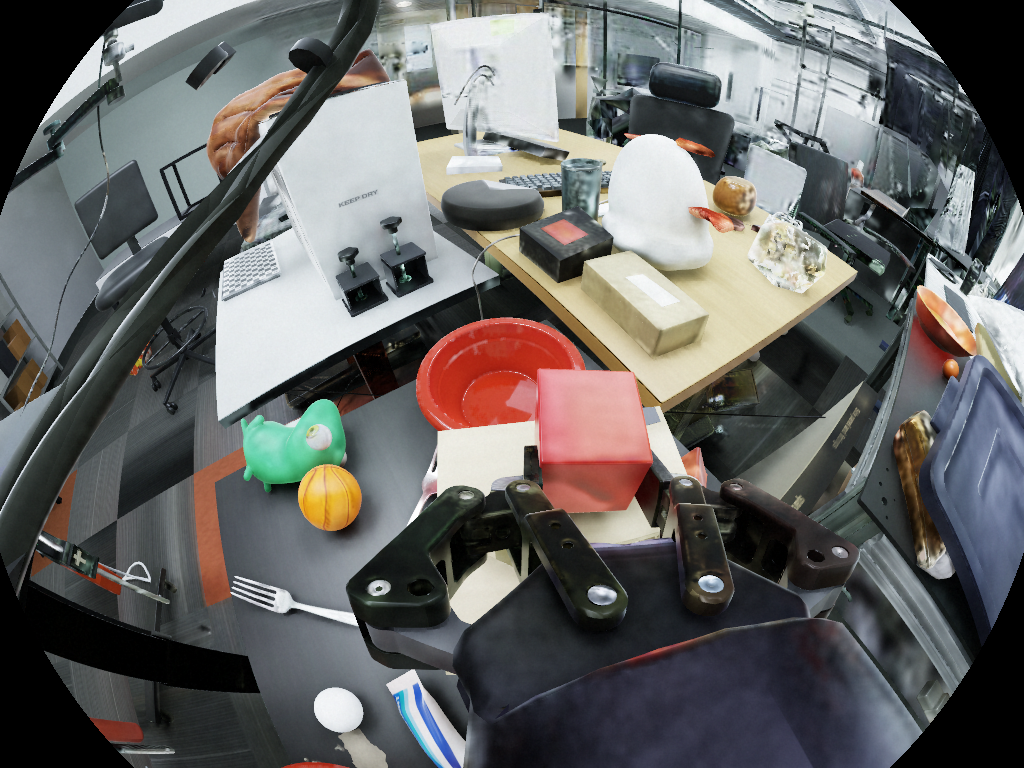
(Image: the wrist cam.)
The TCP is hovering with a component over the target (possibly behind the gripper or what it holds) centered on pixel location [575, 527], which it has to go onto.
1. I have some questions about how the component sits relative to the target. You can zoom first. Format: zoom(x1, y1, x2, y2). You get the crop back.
zoom(290, 138, 920, 768)
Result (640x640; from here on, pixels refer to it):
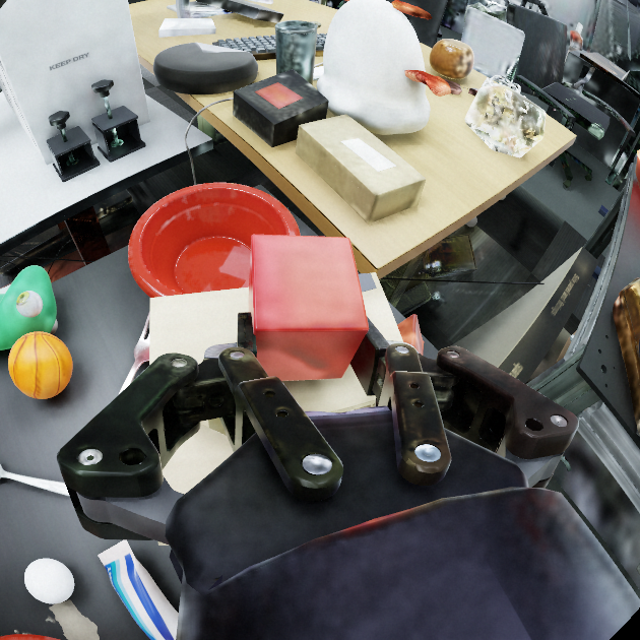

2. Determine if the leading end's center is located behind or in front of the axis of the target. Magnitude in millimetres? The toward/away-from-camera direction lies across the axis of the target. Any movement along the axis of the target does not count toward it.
behind, 25.5 mm

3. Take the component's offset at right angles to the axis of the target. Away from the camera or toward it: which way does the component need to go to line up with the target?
toward

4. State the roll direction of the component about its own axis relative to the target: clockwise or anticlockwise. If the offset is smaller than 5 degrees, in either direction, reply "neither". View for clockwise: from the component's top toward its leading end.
clockwise

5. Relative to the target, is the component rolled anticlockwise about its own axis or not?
no

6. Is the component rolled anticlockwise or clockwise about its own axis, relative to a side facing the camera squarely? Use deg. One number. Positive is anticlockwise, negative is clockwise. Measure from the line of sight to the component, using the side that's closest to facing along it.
16

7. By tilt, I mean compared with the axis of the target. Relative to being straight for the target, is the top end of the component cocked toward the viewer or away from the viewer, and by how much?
Toward the viewer, 3°

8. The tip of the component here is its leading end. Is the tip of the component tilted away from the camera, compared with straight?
Yes
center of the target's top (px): (289, 395)
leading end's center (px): (293, 337)
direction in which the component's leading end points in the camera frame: [0.05, 0.62, 0.78]
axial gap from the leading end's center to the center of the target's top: 14.4 mm
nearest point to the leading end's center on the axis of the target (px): (293, 385)
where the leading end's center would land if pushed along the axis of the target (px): (290, 349)
